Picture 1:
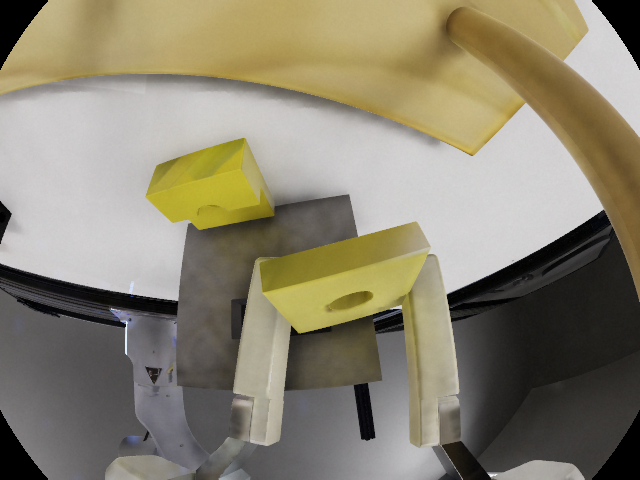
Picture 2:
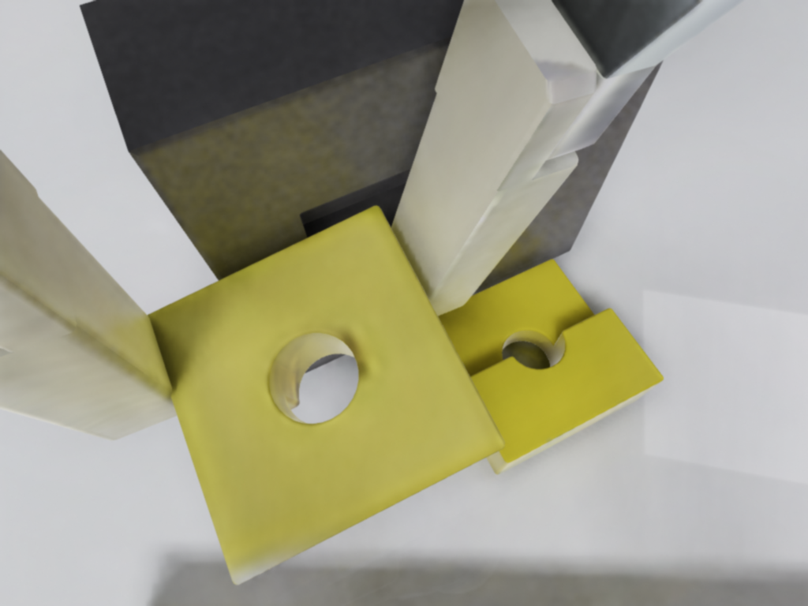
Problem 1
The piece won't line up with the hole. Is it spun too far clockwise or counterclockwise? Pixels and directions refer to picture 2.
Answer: It's spun 8° too far counterclockwise.
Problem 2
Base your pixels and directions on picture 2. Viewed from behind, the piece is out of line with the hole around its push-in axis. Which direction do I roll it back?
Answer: Clockwise
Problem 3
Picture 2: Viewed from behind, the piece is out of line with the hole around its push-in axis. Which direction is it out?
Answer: Counterclockwise
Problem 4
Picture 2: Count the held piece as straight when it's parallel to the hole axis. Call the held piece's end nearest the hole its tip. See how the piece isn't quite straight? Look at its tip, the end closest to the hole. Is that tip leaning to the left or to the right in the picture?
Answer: Right
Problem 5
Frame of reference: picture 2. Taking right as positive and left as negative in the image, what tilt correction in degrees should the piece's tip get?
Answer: -2°
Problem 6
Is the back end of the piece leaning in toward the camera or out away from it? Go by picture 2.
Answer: away
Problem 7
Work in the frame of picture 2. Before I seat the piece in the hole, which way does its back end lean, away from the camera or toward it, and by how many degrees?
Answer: Away from the camera, by 7 degrees.
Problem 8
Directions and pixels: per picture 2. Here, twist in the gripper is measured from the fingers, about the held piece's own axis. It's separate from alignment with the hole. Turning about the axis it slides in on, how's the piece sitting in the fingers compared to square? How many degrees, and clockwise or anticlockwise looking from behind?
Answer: 15 degrees anticlockwise
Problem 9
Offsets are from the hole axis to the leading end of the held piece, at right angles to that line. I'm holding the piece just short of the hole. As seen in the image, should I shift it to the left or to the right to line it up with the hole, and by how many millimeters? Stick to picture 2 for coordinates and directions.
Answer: To the right, 33.9 mm
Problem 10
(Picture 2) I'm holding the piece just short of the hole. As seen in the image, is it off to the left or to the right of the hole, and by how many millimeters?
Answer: To the left, 33.9 mm
